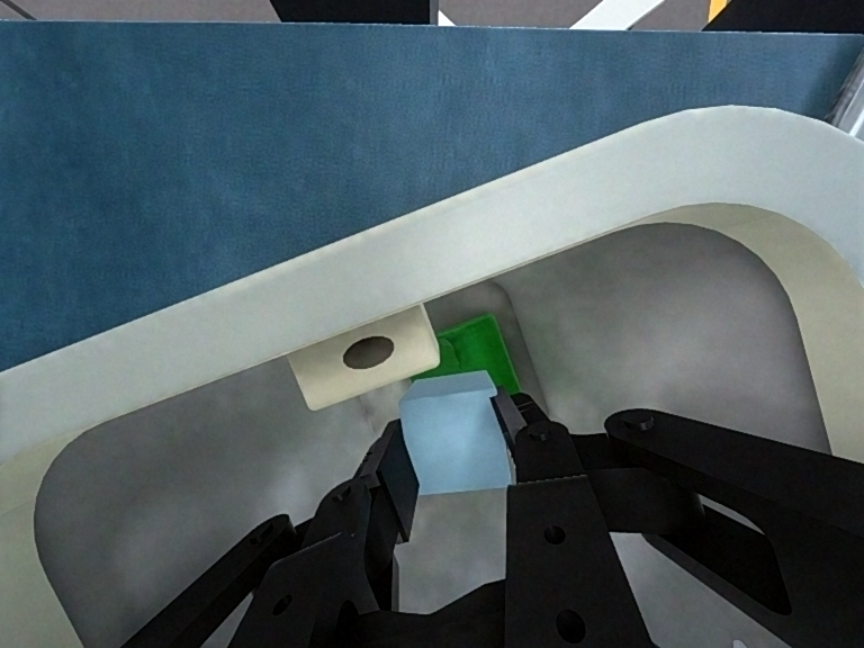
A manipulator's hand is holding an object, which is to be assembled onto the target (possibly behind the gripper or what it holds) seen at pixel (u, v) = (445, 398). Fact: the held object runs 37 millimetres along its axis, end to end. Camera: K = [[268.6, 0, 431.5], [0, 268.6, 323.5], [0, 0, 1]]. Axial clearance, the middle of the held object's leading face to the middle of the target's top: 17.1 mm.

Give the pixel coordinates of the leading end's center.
x=455, y=409

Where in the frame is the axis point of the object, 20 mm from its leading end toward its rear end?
x=454, y=425

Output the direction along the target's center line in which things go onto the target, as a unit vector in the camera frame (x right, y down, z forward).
[0.01, -0.09, 1.00]

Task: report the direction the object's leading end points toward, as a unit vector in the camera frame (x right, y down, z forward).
[0.11, -0.01, 0.99]

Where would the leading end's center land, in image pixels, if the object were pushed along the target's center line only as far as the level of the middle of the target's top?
x=453, y=397

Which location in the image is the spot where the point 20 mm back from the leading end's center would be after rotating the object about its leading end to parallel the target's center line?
x=459, y=429

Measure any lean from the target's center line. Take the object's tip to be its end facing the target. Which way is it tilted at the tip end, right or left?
right

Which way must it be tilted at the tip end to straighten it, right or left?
left

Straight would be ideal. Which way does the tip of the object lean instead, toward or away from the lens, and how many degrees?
Away from the lens, 5°

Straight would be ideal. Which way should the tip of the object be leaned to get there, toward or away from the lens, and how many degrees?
Toward the lens, 5°

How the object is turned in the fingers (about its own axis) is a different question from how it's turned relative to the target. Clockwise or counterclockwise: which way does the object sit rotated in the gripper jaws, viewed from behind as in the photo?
Clockwise

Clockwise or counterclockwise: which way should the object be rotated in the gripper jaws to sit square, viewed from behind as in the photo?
Counterclockwise

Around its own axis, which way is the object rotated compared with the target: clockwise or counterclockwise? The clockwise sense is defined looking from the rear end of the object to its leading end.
Clockwise

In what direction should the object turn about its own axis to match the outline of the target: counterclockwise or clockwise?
Counterclockwise
